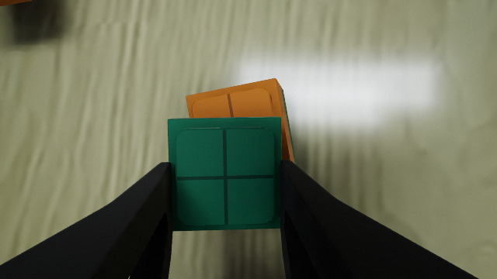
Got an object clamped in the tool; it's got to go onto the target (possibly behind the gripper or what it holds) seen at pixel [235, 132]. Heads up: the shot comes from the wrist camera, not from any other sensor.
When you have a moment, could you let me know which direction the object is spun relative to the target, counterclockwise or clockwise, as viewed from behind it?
Clockwise

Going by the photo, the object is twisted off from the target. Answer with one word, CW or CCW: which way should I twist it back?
CCW

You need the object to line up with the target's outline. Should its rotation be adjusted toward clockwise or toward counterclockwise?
It should be adjusted toward counterclockwise.

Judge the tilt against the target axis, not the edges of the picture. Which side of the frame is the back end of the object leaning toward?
Right

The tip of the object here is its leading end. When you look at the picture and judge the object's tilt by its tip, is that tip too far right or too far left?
The tip is too far left.

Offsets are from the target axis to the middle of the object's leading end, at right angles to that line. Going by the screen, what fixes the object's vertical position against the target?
Bring it higher

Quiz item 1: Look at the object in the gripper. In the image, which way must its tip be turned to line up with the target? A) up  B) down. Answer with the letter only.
B

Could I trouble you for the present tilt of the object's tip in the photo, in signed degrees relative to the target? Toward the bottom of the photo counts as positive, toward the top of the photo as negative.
-6°
